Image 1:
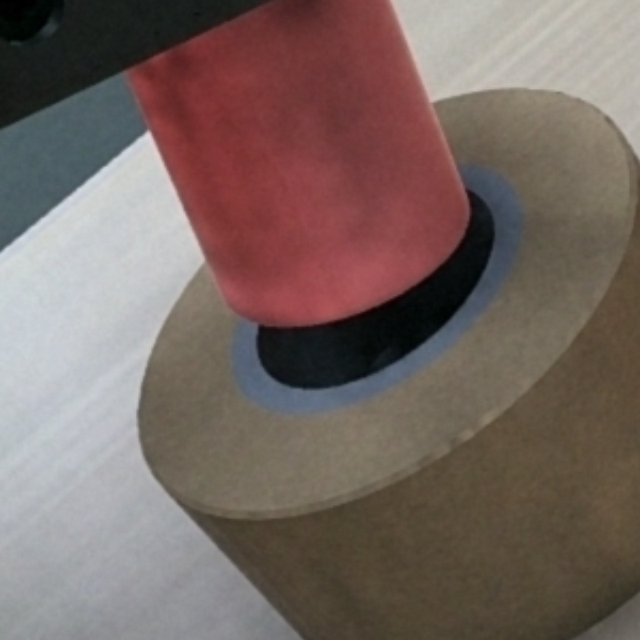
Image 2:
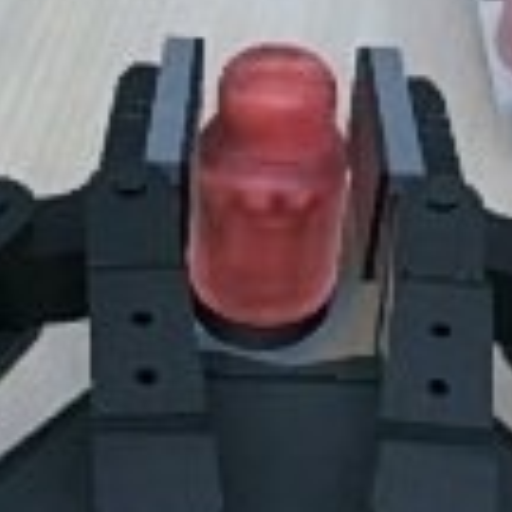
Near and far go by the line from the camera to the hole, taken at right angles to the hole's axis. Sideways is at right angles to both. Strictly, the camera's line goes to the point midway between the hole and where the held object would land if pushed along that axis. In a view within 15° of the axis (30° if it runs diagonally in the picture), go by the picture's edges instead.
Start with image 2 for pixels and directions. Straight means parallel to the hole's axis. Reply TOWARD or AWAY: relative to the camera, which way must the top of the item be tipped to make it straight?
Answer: TOWARD
